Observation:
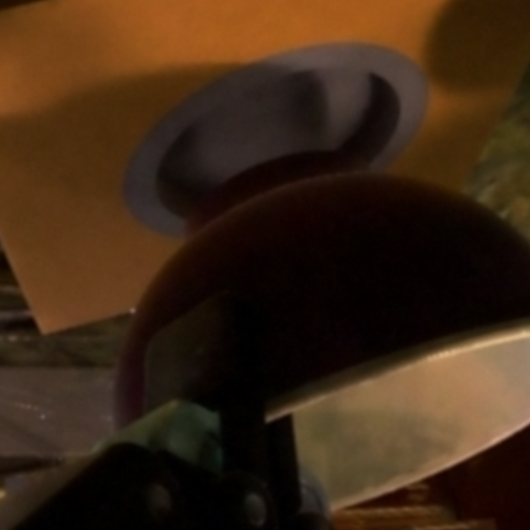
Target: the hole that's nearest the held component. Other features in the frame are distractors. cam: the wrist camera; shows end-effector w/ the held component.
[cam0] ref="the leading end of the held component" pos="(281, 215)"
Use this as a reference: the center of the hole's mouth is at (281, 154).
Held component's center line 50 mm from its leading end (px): (348, 396)
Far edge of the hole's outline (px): (301, 206)
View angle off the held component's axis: 60°
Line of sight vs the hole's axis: 61°
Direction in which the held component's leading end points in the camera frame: [-0.26, -0.79, 0.55]
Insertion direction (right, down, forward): [-0.30, -0.82, 0.49]
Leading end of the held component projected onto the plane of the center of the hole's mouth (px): (257, 155)
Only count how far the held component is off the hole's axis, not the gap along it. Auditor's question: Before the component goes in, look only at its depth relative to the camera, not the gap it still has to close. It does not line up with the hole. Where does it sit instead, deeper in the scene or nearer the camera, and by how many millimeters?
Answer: Nearer the camera, 4.2 mm
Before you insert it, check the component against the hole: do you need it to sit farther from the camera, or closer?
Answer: Farther
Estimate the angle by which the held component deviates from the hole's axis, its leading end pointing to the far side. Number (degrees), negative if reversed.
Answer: 4
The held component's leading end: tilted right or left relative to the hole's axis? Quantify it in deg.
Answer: Right, 1°
